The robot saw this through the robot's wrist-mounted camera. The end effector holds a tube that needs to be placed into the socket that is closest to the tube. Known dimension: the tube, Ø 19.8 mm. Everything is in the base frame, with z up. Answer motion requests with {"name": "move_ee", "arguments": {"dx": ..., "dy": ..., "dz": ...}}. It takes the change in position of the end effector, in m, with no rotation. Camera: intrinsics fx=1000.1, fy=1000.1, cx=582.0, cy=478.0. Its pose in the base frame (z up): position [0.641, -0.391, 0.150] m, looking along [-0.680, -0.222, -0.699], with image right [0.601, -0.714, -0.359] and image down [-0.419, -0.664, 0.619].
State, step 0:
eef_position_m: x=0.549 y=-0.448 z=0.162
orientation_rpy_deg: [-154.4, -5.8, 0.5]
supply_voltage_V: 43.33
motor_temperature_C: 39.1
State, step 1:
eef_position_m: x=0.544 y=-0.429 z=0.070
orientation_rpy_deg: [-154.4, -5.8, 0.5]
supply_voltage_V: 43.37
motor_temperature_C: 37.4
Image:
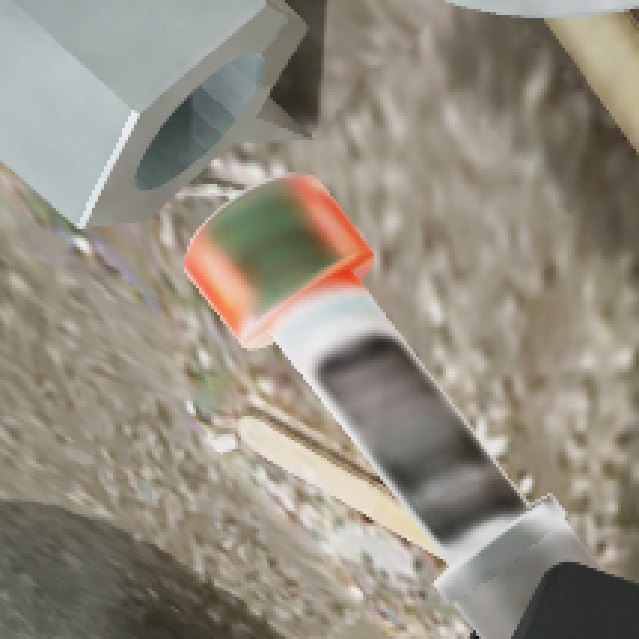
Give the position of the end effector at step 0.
x=0.549 y=-0.448 z=0.162
